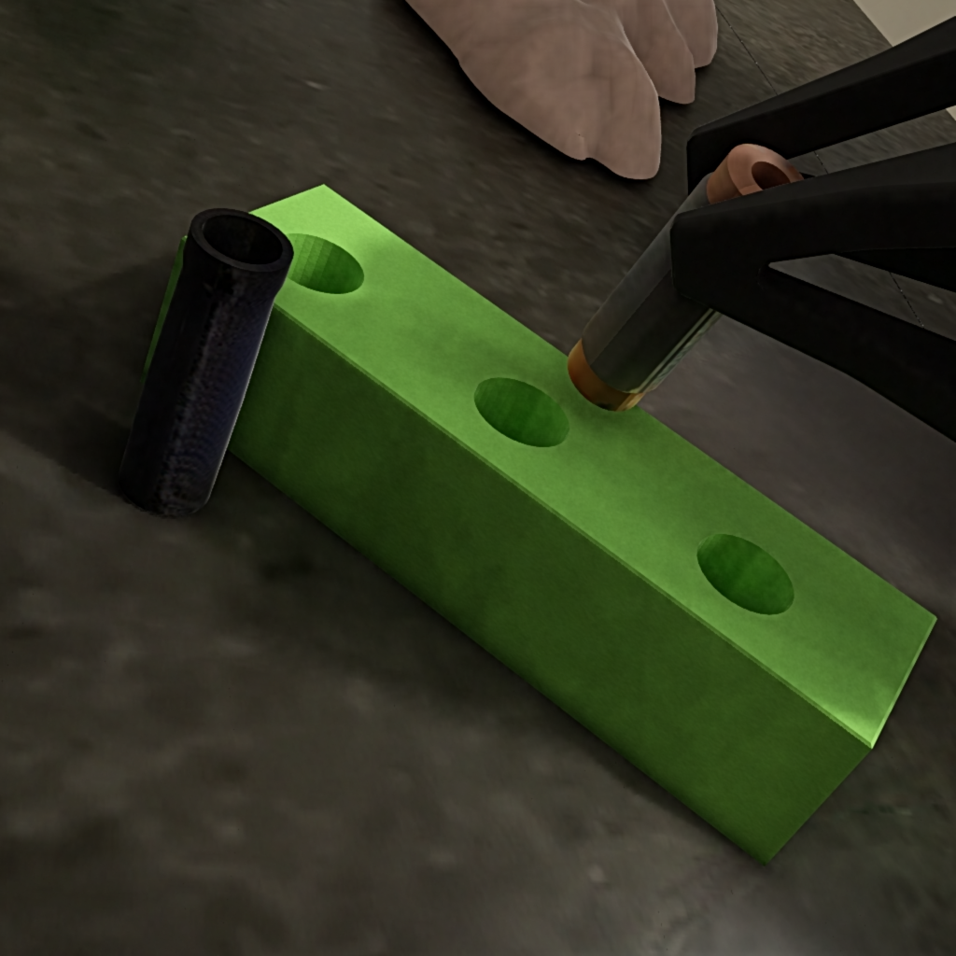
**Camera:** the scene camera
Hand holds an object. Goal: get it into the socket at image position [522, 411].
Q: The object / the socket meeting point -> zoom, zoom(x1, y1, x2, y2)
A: zoom(440, 200, 770, 530)
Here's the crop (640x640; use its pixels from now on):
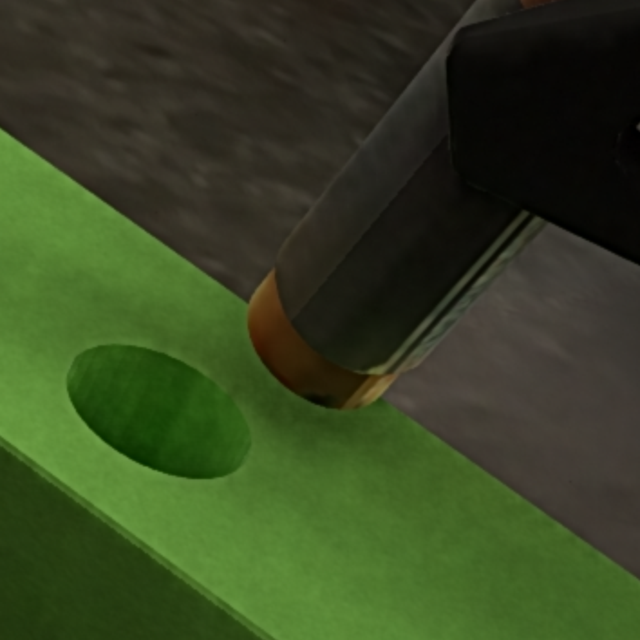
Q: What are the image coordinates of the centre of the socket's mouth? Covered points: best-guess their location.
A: (159, 410)
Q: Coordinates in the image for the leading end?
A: (316, 344)
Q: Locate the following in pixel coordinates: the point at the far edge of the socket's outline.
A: (186, 363)
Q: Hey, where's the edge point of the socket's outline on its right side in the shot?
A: (248, 458)
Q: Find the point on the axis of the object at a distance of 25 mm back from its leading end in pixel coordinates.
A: (444, 195)
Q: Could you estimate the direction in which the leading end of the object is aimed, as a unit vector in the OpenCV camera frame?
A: [-0.41, 0.51, 0.76]
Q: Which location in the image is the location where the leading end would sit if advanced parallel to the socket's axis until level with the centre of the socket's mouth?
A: (292, 388)
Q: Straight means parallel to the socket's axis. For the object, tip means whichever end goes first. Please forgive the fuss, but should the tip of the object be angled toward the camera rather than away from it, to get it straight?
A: Yes
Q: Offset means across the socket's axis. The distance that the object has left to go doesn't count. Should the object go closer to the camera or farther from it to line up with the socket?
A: Closer
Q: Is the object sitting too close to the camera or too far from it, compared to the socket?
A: Too far
